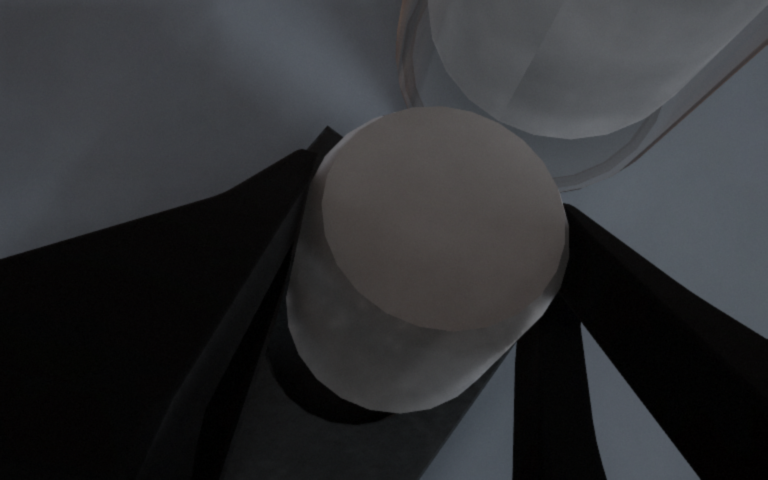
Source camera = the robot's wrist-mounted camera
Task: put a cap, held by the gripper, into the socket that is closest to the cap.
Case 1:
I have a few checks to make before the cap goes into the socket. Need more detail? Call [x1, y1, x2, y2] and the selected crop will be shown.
[210, 20, 670, 480]
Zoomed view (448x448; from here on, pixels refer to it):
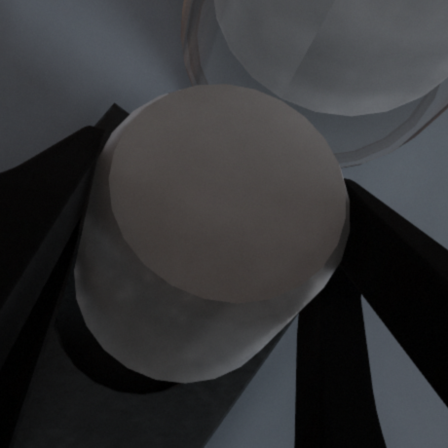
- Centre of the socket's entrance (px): [146, 293]
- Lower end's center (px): [183, 272]
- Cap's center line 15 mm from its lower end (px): [204, 233]
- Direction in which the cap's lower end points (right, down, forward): [-0.19, 0.46, 0.87]
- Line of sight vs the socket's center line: 9°
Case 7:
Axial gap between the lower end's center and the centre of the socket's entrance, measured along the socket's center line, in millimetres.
Unclear when looking along the axis: about 28 to 44 mm. A side view would help.
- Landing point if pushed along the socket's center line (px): [165, 302]
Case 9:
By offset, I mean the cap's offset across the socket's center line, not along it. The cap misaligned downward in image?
Yes
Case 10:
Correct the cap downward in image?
No
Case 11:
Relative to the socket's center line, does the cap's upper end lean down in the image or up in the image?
Up
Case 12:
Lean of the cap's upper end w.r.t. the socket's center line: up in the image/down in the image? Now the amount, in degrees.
13° up
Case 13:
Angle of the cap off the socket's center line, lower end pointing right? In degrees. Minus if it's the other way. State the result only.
-7
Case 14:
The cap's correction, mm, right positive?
-4.2 mm
